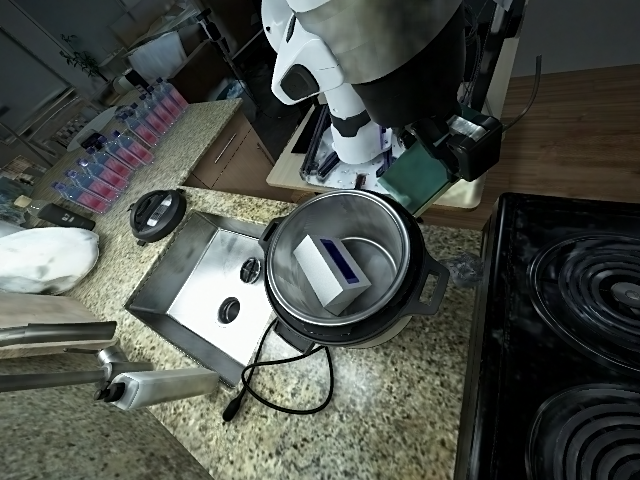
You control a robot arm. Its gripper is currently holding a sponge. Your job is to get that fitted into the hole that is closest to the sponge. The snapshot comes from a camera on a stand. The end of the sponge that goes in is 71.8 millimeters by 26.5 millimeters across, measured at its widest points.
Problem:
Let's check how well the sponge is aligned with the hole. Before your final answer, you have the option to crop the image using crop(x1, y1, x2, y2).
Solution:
crop(290, 110, 500, 320)
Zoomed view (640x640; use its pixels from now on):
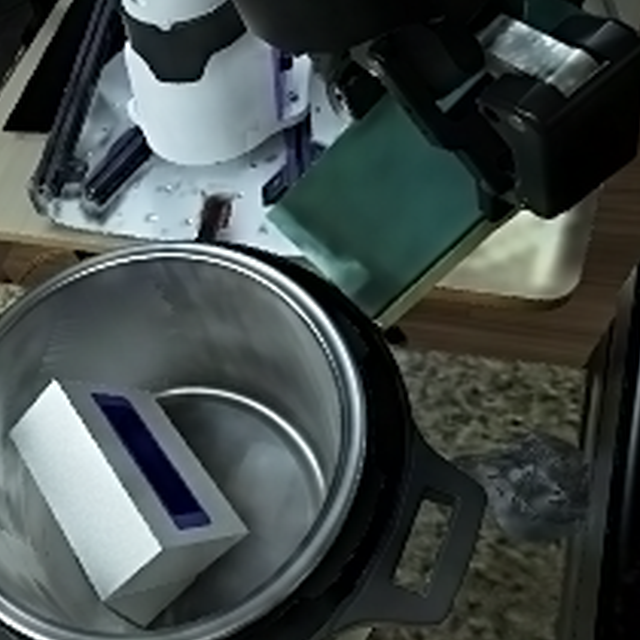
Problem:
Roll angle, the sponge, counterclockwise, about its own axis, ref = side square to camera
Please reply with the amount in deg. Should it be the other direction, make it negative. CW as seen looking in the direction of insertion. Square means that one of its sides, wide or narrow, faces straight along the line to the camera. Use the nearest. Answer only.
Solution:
-25
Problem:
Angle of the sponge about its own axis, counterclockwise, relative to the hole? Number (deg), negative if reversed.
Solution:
-1
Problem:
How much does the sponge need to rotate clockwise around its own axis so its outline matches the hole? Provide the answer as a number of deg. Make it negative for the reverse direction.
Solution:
-1
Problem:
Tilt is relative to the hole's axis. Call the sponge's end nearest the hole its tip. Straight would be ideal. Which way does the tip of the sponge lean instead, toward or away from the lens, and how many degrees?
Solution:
Toward the lens, 4°
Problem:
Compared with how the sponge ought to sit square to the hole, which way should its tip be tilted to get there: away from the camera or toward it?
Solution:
Away from the camera
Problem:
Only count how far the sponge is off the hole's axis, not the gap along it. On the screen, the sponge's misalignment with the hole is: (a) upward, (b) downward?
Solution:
(a) upward
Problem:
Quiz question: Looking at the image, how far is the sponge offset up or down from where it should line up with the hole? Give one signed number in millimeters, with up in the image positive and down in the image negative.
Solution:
+4.7 mm
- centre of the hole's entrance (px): x=150, y=457
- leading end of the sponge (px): x=323, y=272
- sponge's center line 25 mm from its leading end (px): x=366, y=229
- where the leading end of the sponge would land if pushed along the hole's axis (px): x=144, y=450
